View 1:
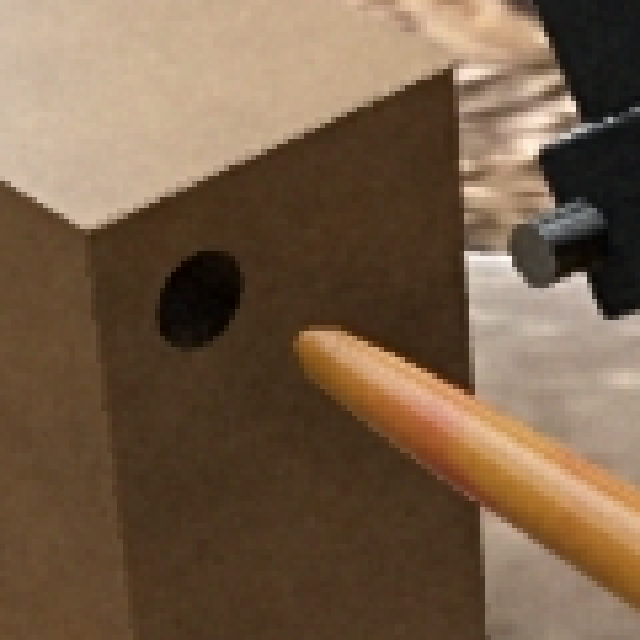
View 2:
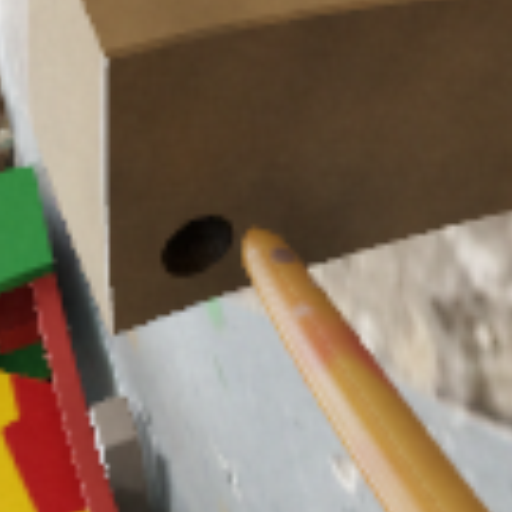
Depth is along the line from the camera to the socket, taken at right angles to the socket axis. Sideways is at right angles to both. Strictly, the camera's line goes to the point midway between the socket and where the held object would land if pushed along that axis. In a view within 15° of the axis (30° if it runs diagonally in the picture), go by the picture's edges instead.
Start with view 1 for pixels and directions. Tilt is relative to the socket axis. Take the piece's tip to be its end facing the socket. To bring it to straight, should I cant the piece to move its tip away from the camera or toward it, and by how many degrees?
Tip away from the camera, 3°
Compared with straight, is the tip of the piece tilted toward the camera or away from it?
The tip is tilted 3° toward the camera.
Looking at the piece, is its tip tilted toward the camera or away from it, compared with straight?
toward
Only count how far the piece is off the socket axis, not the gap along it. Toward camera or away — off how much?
6.6 mm away from the camera.
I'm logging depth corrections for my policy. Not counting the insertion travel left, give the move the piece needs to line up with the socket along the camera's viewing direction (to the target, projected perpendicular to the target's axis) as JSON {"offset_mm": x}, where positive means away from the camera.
{"offset_mm": -6.6}
